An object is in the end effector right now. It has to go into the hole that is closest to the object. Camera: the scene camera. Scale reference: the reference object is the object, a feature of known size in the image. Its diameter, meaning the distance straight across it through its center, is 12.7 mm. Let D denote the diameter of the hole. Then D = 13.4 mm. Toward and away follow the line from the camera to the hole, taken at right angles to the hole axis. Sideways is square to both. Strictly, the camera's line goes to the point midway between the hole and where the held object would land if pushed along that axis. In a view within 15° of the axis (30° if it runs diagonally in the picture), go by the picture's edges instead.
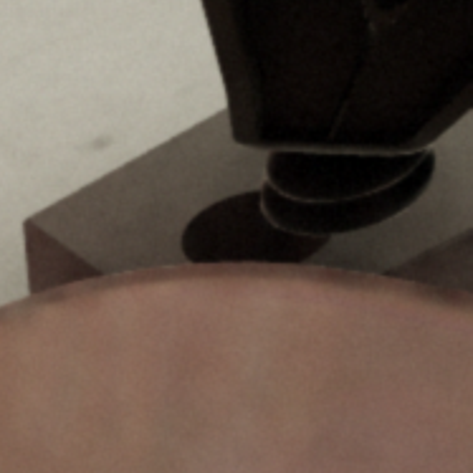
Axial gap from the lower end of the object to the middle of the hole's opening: 8.6 mm
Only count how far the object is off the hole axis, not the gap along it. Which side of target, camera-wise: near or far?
Near.
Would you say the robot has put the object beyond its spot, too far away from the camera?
No
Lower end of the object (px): [343, 192]
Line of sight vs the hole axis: 51 deg
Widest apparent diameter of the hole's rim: 156 px
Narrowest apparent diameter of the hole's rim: 82 px
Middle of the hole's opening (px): [256, 231]
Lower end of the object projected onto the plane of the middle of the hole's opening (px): [331, 266]
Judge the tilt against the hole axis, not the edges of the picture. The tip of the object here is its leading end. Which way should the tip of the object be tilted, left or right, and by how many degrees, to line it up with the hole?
Left, 4 degrees
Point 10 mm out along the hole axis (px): [264, 146]
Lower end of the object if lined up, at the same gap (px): [262, 159]
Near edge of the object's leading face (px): [339, 237]
